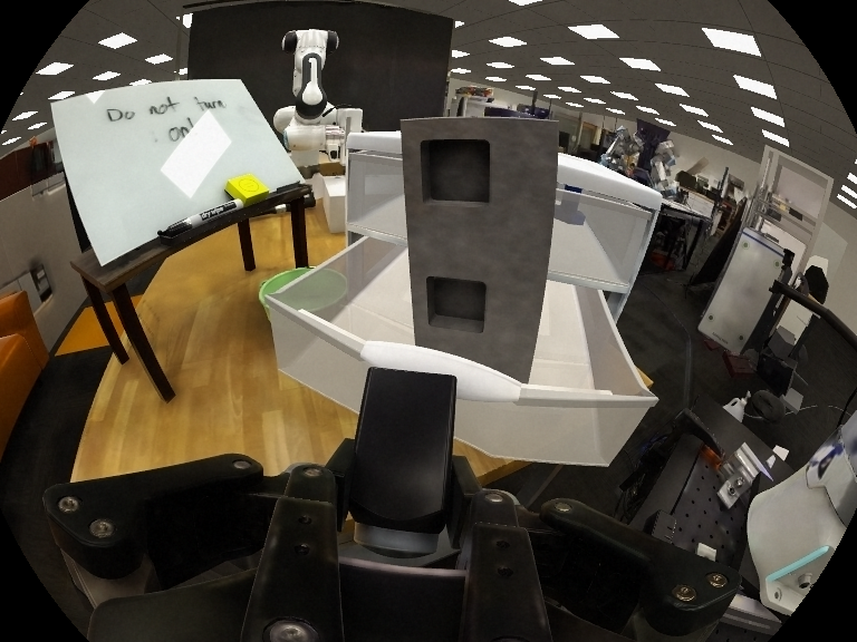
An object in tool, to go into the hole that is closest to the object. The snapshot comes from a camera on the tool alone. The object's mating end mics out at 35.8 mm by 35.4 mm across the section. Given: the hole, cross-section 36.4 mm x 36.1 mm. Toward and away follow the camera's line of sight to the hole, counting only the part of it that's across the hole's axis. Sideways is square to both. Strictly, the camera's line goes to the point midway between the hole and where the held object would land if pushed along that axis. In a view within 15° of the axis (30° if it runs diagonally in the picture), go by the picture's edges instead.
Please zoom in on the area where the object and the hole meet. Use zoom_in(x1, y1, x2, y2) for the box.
zoom_in(140, 192, 590, 642)
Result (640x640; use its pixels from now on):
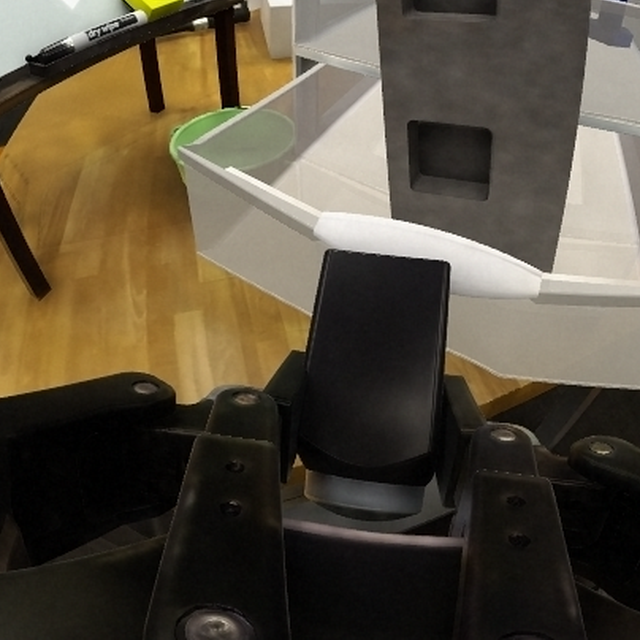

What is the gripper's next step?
Swing the object's rear end 16.9° left and 16.7° closer to the camera, pivoting on its leading end. Roll it 6.4° counterclockwise, as seen from its rear end. Then slide it straight in.

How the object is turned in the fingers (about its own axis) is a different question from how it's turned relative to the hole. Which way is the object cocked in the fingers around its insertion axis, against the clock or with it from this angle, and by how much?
Against the clock, 7.6°

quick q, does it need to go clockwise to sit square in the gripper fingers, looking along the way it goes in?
yes

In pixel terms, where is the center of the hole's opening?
(448, 161)

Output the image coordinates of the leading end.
(389, 279)

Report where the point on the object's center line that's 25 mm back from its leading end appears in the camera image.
(378, 358)

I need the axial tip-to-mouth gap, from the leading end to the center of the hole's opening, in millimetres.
74

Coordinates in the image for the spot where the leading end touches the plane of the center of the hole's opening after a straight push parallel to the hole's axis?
(448, 162)

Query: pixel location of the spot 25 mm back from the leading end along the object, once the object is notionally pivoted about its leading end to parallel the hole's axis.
(358, 341)
